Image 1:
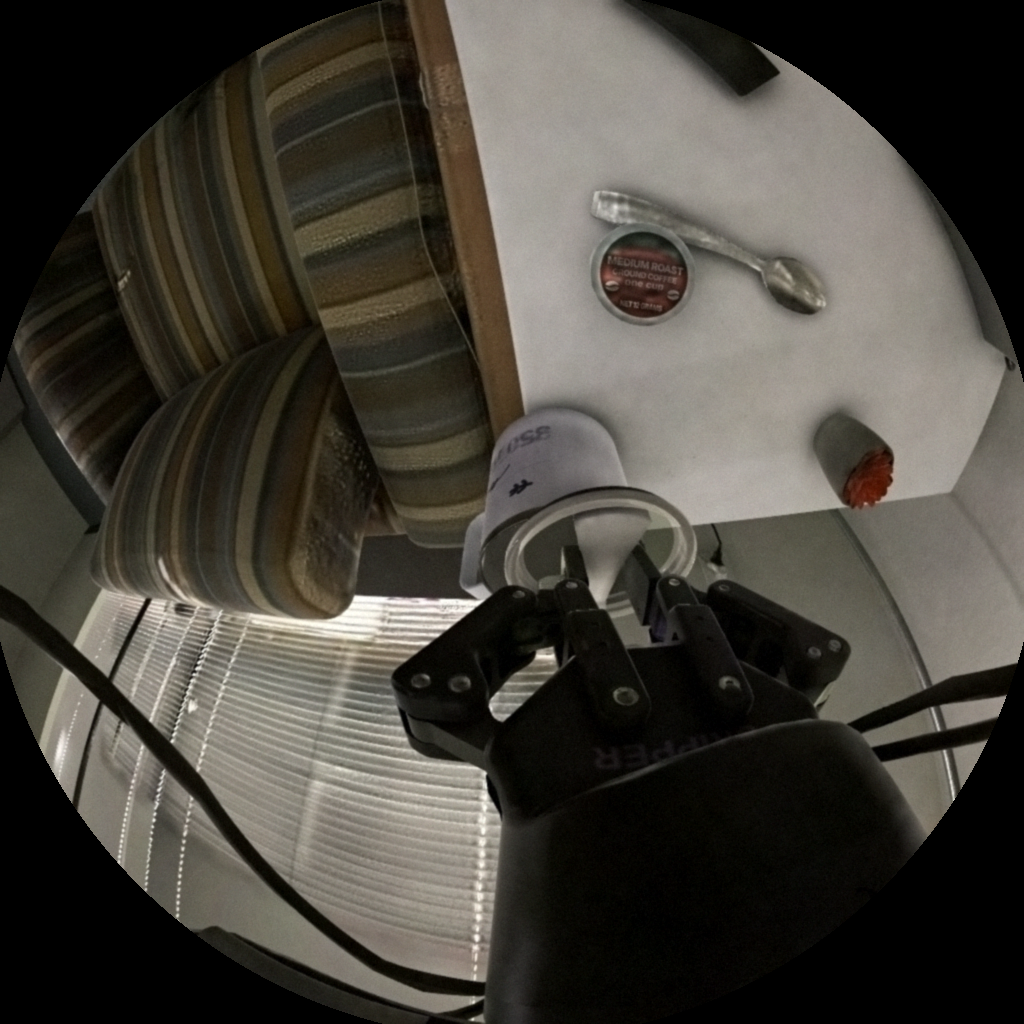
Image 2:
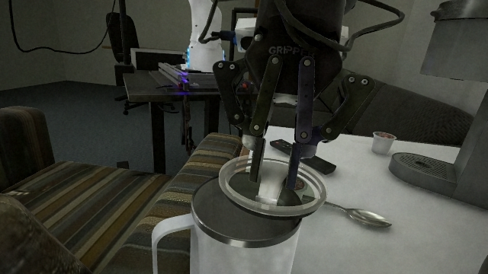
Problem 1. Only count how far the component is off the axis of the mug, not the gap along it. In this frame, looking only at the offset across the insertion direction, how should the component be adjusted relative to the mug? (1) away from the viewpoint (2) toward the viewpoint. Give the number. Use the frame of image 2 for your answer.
2
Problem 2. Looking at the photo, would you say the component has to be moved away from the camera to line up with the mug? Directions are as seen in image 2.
No
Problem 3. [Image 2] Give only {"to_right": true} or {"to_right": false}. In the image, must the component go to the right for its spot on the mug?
{"to_right": false}
